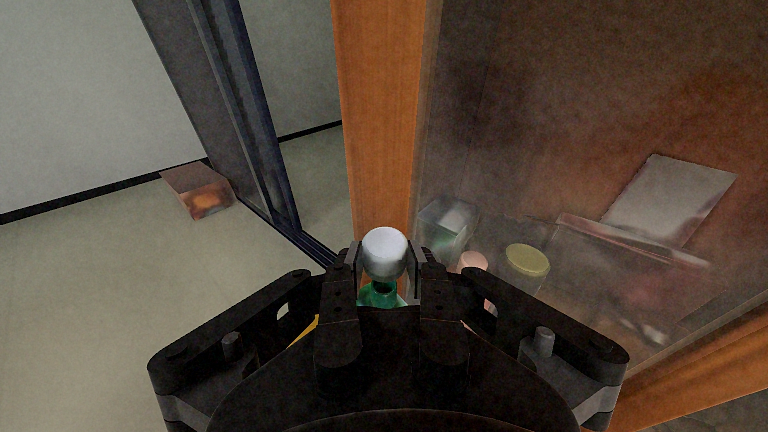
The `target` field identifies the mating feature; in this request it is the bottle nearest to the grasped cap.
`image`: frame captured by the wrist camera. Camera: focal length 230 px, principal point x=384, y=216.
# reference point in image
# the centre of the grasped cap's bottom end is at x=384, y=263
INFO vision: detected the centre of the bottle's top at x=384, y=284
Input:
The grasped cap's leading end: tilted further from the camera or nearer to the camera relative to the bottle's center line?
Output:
Further
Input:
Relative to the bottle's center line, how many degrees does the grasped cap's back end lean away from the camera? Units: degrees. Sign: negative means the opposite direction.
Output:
-6
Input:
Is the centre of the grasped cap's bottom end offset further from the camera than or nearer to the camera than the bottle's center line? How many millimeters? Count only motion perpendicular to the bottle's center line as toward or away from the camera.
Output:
8 mm nearer
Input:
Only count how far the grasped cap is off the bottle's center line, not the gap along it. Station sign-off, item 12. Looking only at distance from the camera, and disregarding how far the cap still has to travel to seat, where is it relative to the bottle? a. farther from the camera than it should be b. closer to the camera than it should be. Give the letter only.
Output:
b
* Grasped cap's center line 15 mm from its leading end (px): x=384, y=250
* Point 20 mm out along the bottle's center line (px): x=384, y=268
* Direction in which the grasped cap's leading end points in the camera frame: [0.00, 0.72, 0.69]
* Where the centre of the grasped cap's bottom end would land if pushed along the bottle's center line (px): x=384, y=292
